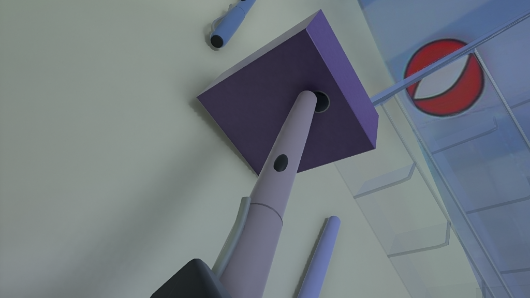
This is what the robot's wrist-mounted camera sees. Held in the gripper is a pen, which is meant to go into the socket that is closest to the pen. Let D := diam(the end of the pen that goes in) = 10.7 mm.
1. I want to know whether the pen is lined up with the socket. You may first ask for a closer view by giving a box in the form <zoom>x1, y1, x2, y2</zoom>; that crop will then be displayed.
<zoom>260, 50, 360, 150</zoom>
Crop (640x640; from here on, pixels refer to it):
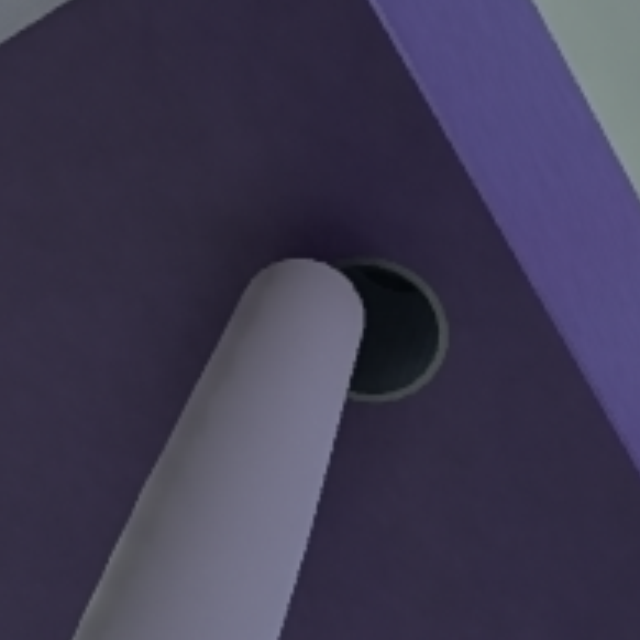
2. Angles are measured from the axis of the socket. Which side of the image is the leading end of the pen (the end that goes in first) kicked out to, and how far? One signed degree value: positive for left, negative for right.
2.3°
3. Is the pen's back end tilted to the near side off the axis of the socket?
Yes
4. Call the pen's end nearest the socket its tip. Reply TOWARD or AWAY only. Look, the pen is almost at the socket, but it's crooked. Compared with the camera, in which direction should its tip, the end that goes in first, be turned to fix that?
TOWARD
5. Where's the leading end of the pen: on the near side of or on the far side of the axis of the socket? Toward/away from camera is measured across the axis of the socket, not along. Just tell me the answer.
Near side
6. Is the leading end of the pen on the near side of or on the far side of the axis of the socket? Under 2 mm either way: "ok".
ok
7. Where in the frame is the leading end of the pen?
(305, 306)
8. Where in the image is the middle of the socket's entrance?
(366, 331)
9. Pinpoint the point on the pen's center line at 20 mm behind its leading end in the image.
(260, 423)
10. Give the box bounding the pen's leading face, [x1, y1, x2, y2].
[248, 251, 363, 359]
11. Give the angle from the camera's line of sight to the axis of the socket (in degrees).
30.0 deg
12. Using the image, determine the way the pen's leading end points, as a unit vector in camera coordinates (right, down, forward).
[0.27, -0.56, 0.79]
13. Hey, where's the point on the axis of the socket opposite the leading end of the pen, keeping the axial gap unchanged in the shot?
(359, 348)
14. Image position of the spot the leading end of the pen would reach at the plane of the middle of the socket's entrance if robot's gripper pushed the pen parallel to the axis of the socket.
(313, 289)
